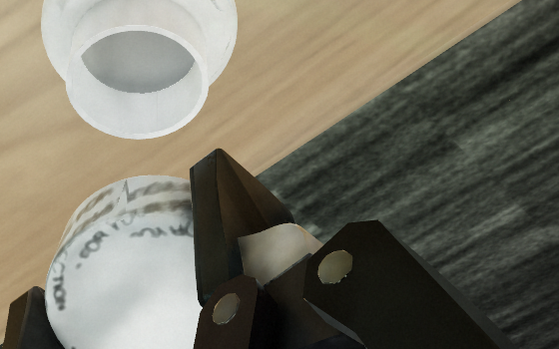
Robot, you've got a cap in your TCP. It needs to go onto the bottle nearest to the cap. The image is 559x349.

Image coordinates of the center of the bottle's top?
[137, 85]

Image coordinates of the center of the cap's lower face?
[160, 257]

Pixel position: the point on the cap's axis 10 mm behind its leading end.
[155, 287]

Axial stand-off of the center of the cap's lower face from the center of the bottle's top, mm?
36.0 mm

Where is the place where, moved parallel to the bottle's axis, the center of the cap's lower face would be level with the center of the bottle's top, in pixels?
[160, 138]

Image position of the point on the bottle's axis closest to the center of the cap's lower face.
[133, 200]

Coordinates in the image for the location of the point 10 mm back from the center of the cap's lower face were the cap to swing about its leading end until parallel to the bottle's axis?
[160, 296]

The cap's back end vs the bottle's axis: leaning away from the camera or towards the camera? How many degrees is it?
12° towards

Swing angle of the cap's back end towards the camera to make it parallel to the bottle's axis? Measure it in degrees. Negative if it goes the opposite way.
-12

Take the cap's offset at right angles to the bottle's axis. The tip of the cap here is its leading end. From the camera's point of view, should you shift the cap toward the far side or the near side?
The near side

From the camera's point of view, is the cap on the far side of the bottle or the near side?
The far side
